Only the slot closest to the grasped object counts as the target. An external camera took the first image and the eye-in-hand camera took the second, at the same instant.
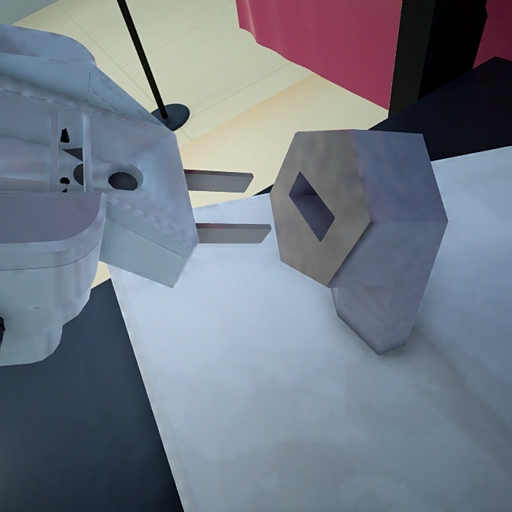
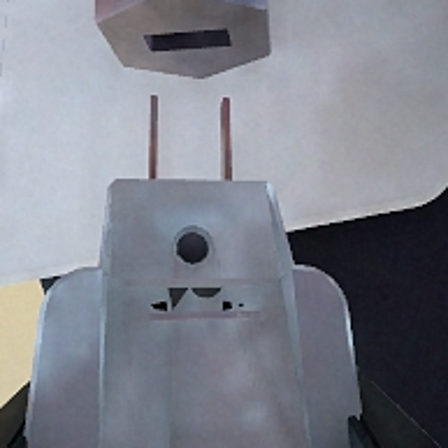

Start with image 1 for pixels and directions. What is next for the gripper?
Twist the grasped object 13° counterclockwise, as seen from its rear end. Then slide it straight in.
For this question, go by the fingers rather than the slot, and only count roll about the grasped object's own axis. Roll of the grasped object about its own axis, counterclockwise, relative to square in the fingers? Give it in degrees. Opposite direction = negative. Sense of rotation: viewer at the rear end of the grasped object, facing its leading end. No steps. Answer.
-5
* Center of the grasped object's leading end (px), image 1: [256, 207]
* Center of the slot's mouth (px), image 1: [309, 205]
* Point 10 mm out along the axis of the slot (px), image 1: [265, 205]
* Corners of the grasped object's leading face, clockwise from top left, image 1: [252, 172], [272, 229], [261, 244], [243, 188]
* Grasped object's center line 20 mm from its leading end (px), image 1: [158, 204]
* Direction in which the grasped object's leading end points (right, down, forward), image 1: [0.96, 0.00, 0.29]
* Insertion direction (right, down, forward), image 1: [0.96, -0.02, 0.27]
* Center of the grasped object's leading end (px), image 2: [189, 101]
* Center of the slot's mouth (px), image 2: [188, 40]
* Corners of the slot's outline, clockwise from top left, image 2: [142, 35], [228, 28], [231, 46], [150, 52]
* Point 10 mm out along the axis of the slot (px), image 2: [188, 91]
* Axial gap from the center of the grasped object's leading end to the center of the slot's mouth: 0.0118 m
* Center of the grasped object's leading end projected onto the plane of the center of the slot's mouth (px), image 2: [189, 42]
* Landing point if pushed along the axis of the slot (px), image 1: [308, 207]
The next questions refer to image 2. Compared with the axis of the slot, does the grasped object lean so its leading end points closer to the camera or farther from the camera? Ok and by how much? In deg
2° farther
